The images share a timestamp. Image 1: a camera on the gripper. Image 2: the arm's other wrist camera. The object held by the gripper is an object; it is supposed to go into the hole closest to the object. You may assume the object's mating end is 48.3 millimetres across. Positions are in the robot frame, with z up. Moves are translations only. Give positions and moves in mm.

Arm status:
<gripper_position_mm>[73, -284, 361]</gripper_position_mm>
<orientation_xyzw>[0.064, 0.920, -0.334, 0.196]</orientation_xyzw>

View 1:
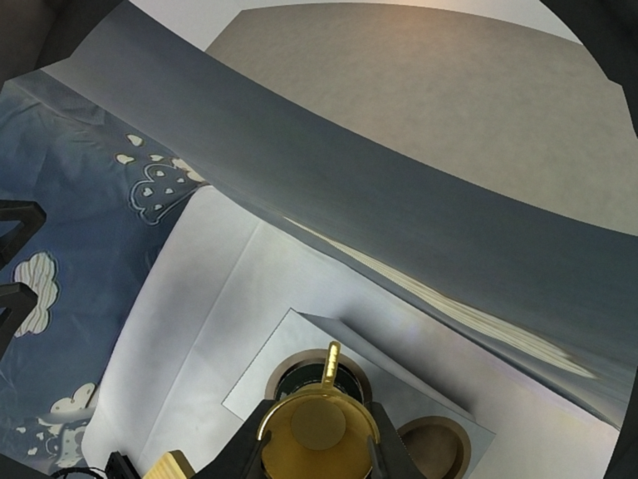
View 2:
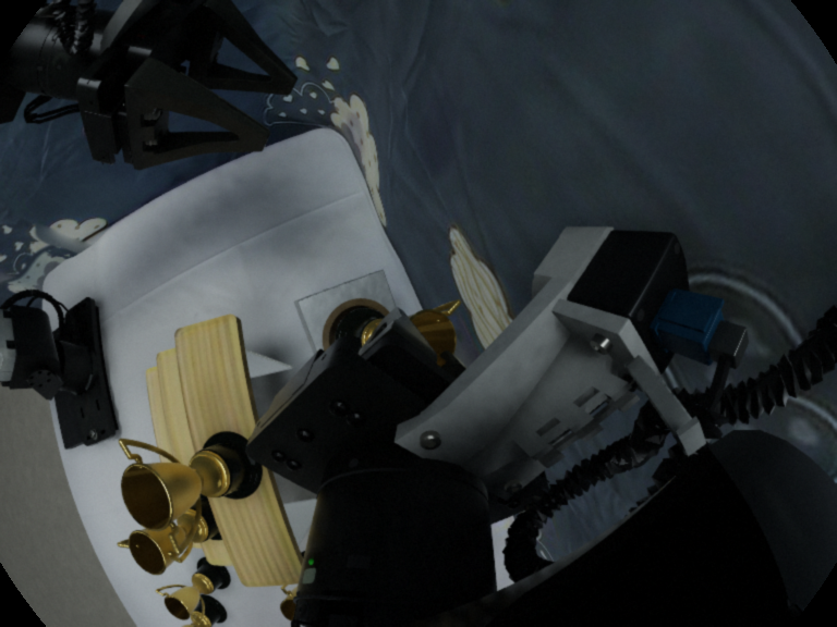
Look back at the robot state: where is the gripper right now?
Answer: [73, -284, 361]
